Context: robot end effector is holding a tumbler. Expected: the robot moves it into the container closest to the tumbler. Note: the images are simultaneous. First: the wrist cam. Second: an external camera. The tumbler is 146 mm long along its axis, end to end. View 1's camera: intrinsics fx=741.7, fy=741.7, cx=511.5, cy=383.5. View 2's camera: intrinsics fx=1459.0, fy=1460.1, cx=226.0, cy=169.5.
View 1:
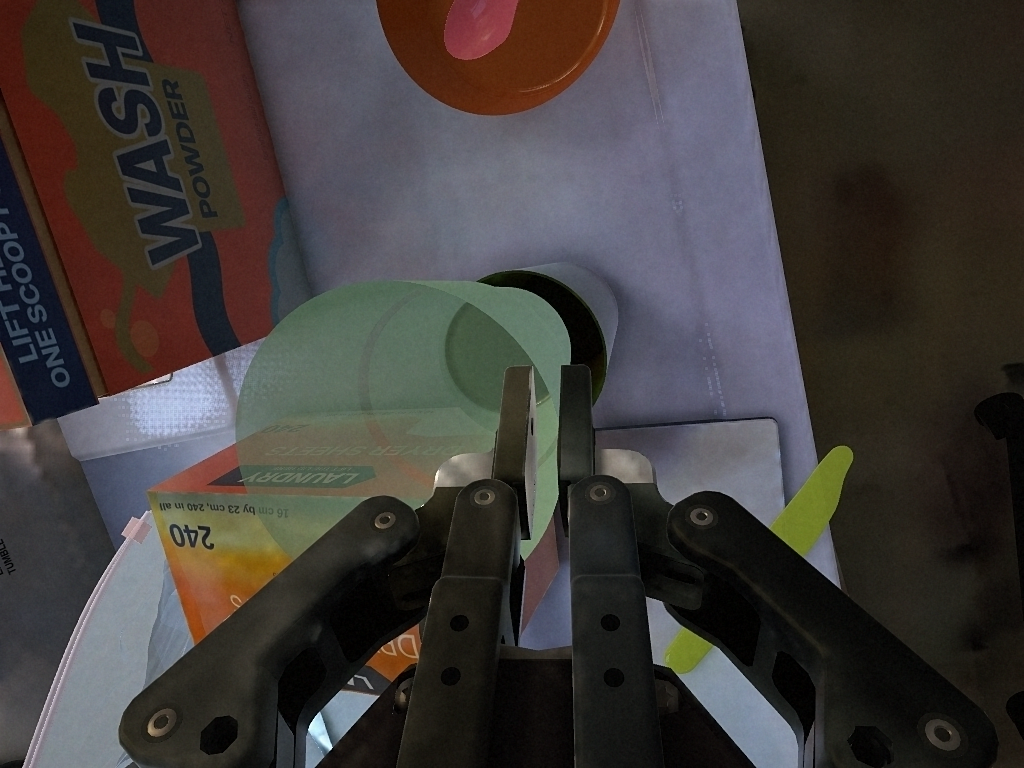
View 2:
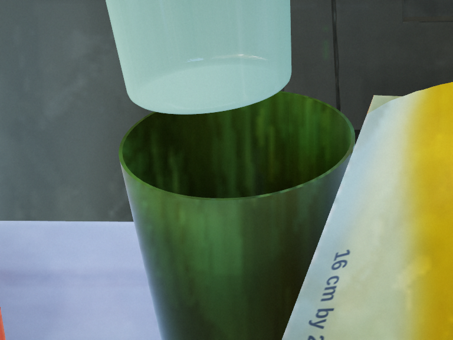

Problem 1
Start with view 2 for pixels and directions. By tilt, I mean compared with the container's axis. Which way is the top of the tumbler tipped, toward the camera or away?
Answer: away

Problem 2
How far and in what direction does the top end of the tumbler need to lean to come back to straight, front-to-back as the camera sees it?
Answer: 7° toward the camera

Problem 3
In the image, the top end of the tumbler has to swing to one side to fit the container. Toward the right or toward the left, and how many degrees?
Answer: Toward the right, 2°

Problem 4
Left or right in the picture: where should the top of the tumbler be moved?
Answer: Right

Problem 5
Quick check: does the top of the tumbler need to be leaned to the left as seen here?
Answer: No.

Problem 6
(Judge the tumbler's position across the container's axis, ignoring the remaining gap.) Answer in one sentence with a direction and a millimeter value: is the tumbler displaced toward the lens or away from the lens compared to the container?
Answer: It is displaced 2.9 mm away from the lens.

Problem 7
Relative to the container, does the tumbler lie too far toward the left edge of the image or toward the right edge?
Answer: It lies too far toward the left edge.

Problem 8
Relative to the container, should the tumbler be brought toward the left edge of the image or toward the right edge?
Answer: It should be brought toward the right edge.

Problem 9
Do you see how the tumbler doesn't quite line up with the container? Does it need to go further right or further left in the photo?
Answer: It needs to go further right.
